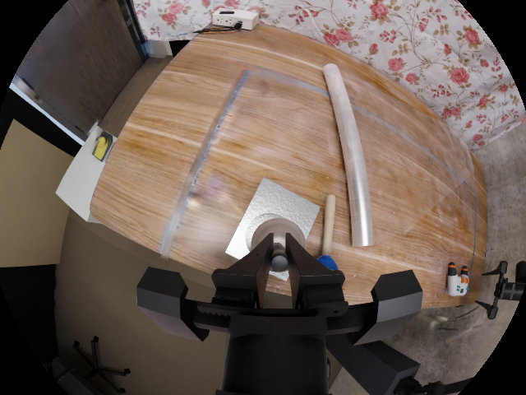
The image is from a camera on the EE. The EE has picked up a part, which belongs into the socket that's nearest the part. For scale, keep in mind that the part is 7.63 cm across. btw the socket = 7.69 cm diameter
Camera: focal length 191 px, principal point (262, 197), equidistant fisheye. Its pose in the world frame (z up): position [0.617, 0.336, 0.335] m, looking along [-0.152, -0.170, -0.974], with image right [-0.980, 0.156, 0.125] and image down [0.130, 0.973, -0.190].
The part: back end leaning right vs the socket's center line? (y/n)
No
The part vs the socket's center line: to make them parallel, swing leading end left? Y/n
Yes
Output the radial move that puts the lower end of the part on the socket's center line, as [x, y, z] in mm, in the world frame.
[4.4, -10.9, 0.0]
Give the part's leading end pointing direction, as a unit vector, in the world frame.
[-0.20, -0.01, -0.98]
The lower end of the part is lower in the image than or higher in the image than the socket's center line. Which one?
Lower
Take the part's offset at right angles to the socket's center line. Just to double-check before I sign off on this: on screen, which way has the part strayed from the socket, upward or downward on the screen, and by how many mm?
Downward, 10.0 mm
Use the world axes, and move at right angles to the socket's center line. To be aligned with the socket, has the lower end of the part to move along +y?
No
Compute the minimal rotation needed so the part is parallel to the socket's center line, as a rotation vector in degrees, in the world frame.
[1, -12, 0]
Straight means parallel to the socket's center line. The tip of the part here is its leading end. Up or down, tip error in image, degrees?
Up 3°
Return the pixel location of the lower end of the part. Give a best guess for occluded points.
(278, 245)
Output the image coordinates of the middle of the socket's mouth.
(270, 237)
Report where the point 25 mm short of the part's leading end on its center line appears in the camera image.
(278, 247)
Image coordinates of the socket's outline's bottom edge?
(270, 262)
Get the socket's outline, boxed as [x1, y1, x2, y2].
[245, 213, 294, 262]
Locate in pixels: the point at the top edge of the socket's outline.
(270, 212)
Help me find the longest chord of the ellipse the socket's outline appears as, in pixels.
49
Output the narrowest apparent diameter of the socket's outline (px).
49
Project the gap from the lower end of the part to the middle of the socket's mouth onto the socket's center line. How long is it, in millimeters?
Hard to tell when looking along the axis: about 23 to 54 mm. A side view would help.
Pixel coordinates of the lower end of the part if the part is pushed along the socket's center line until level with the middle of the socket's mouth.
(274, 244)
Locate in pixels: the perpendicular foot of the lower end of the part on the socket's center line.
(274, 238)
